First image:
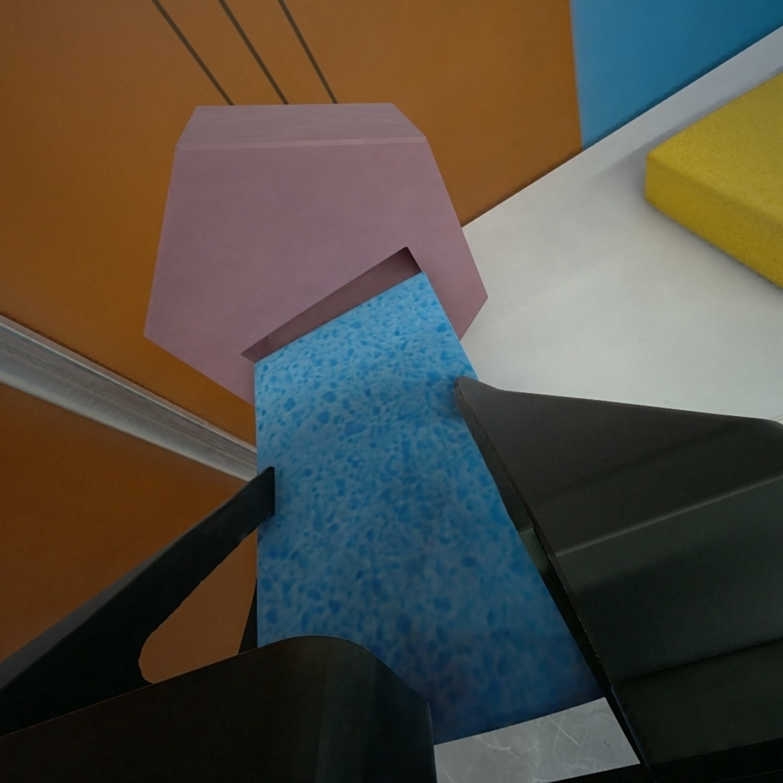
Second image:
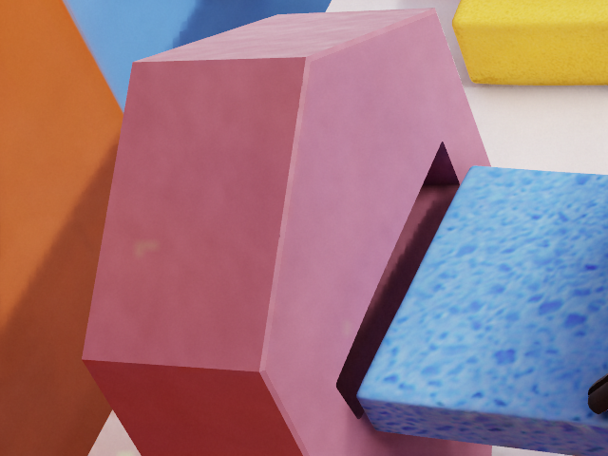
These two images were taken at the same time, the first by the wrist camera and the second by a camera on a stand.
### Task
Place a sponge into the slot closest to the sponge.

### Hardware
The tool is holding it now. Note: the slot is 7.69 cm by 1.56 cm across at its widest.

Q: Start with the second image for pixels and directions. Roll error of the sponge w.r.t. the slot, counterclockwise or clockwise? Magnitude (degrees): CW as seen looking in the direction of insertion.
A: 2° clockwise
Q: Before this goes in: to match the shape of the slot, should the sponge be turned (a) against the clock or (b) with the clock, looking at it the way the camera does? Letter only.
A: a
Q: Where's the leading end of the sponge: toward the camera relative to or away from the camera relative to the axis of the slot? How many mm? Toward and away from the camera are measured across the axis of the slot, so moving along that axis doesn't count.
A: 5.6 mm away
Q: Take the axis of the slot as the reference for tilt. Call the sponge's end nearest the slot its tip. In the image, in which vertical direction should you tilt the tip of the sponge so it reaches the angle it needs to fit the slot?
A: Down
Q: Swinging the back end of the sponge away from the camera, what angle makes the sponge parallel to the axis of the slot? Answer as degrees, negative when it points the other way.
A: -1
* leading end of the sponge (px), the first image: (342, 329)
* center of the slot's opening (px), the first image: (329, 316)
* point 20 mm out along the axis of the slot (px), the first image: (336, 350)
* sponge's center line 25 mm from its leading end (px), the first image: (352, 376)
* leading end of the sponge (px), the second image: (419, 294)
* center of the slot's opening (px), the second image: (401, 277)
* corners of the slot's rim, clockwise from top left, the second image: (442, 138), (460, 185), (357, 426), (335, 380)
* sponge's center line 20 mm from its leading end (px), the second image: (500, 302)
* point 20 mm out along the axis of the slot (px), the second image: (482, 280)
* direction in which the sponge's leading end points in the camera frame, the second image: [-0.89, -0.07, 0.46]
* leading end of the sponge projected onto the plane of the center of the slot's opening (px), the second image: (411, 294)
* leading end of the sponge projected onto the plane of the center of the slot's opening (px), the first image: (341, 326)
